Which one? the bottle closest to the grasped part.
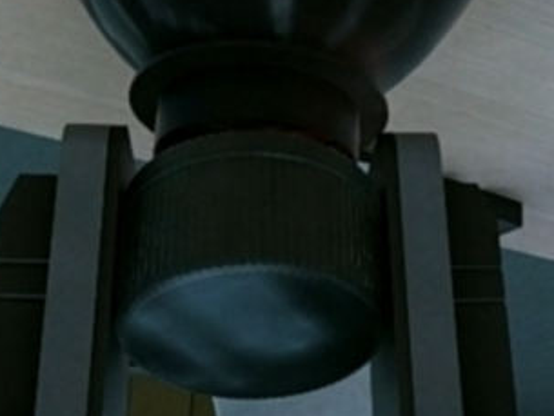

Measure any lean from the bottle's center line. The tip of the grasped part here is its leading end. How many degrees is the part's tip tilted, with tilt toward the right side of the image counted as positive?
-3°
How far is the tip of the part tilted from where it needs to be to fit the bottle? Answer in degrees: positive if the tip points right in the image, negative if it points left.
-3°
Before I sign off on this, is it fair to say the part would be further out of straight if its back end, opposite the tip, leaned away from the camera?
No
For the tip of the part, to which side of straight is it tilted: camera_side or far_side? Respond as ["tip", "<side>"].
["tip", "far_side"]
